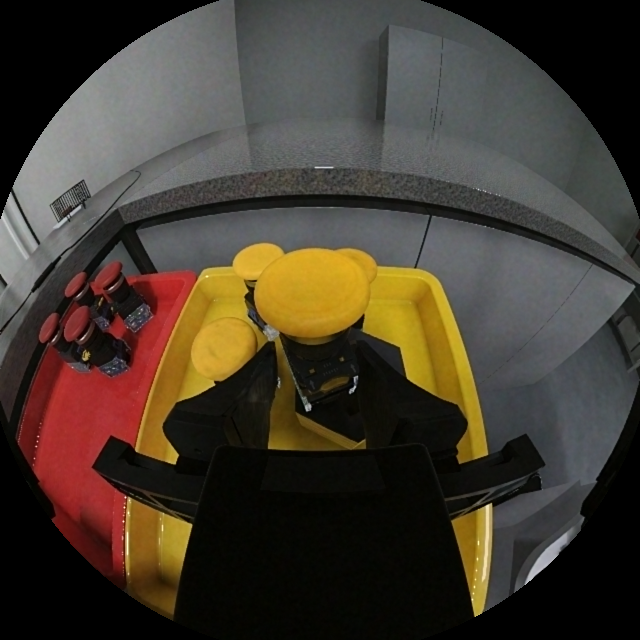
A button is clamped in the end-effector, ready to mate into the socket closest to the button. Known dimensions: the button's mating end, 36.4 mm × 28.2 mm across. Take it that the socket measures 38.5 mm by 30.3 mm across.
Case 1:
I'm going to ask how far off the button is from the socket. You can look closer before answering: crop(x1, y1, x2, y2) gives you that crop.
crop(190, 220, 450, 480)
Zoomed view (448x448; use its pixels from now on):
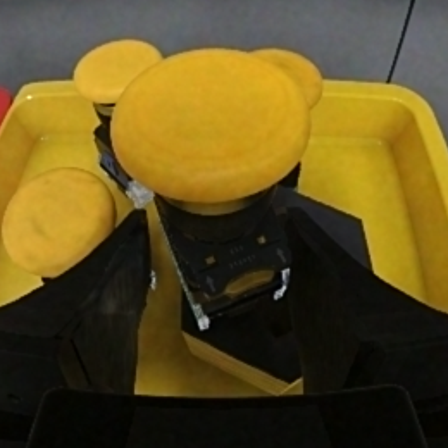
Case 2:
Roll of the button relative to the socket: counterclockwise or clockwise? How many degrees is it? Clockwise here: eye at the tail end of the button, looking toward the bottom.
9° clockwise
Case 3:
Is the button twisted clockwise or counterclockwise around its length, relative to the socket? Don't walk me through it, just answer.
clockwise
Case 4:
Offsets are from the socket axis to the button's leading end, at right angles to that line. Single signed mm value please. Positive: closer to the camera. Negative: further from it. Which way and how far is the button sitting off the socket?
4.4
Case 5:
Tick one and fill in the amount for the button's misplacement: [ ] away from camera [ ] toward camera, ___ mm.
Toward camera, 4.4 mm
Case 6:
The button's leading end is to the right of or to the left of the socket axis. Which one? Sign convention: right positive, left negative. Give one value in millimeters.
-19.2
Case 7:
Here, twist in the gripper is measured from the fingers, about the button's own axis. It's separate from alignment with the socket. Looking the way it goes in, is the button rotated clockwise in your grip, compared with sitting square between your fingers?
No
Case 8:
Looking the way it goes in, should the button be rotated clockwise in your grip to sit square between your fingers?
Yes
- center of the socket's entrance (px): (280, 271)
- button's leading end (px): (223, 272)
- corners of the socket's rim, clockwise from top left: (213, 250), (283, 211), (348, 291), (276, 340)
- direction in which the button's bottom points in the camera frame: [0.03, 0.62, 0.79]
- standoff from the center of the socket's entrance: 4.0 mm
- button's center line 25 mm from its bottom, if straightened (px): (221, 237)
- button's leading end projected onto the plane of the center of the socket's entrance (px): (223, 277)
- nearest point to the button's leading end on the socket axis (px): (281, 266)
